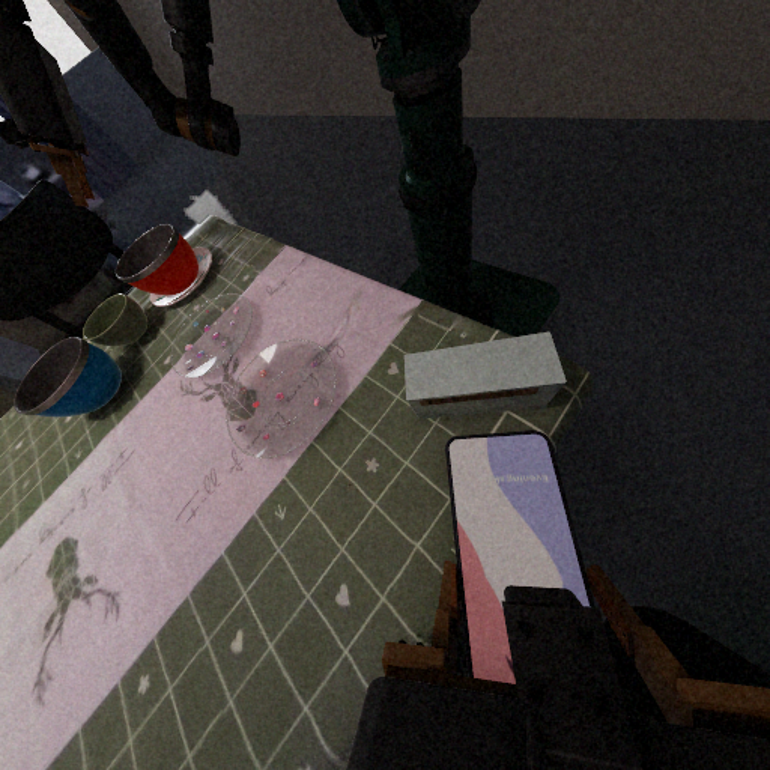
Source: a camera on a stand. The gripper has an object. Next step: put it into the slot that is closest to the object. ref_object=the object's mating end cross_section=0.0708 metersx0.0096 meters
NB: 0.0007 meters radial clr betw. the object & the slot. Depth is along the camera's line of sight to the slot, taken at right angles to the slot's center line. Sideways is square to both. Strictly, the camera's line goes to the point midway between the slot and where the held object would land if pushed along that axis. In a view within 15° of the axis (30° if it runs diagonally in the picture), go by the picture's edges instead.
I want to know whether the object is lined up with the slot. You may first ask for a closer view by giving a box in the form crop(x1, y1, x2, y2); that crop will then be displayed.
crop(310, 330, 590, 610)
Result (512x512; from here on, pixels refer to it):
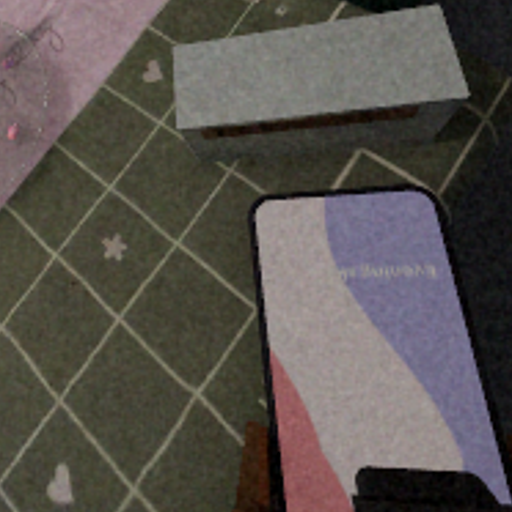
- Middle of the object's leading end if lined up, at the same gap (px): (314, 188)
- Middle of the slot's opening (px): (303, 124)

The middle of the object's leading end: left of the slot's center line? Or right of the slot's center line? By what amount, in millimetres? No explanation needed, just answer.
Right, 7.7 mm

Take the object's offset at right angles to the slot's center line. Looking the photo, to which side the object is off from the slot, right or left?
Right
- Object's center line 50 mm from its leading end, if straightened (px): (359, 327)
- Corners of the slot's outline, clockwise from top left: (215, 129), (400, 108), (395, 118), (219, 137)
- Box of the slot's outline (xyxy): [215, 108, 400, 137]
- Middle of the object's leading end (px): (335, 190)

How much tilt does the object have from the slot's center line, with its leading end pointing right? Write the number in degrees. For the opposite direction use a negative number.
0.1

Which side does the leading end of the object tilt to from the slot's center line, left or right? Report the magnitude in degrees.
Right, 0.1°

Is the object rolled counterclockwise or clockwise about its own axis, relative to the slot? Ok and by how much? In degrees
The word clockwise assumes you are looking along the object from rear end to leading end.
Counterclockwise, 1.4°
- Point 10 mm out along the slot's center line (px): (307, 146)
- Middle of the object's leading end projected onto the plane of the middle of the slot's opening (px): (323, 127)

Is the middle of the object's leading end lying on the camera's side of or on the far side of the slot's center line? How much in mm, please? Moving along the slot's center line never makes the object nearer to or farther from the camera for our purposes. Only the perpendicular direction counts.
Unclear from this view: somewhere between 4.0 mm to the camera's side and 10.0 mm to the far side. A closer look or another angle would help.
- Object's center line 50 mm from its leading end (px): (359, 327)
